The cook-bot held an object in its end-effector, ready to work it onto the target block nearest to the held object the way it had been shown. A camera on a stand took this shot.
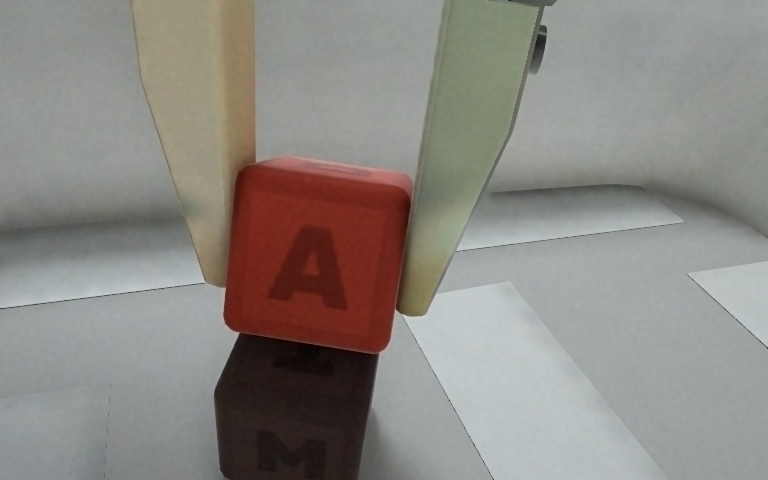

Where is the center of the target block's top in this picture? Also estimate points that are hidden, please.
(305, 347)
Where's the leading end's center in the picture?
(316, 319)
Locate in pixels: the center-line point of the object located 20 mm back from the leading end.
(327, 233)
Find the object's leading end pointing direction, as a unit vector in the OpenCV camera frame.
[-0.14, 0.97, 0.21]
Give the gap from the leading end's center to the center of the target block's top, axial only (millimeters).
9.0
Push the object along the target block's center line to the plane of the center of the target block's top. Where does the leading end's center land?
(314, 347)
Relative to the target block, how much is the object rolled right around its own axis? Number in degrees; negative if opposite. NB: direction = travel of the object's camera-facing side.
0
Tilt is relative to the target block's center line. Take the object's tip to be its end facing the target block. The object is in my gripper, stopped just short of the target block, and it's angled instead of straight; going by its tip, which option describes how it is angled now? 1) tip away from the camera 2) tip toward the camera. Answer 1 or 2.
2
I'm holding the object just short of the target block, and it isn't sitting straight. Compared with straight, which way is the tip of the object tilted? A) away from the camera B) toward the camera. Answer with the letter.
B
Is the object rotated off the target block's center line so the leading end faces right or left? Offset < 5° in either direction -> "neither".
neither
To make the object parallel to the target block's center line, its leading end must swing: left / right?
Right
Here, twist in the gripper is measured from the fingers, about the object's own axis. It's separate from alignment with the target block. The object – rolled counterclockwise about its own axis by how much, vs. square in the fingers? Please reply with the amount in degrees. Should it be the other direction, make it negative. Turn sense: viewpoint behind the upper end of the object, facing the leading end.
0
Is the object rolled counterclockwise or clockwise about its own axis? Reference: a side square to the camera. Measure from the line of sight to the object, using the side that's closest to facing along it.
Clockwise
